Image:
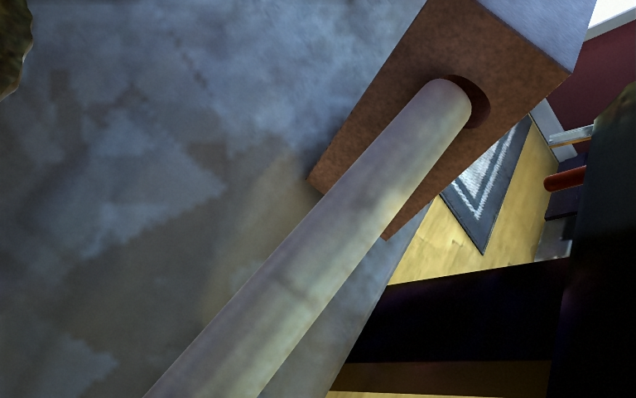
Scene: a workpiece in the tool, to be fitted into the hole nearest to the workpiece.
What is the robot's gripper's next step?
Swing the workpiece's tail end 6° to the right and 8° nearer to the camera, pivoting on its leading end. Shift the workpiece 2.0 mm to the right and 1.9 mm further from the camera. Then push it straight in.
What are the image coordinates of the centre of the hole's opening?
(459, 102)
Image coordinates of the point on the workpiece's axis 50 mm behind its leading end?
(308, 270)
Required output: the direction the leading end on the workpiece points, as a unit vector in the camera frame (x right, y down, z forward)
[0.58, -0.64, 0.51]
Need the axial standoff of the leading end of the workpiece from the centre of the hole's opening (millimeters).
1.4 mm
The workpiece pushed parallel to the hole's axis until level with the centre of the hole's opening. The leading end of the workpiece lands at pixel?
(455, 90)
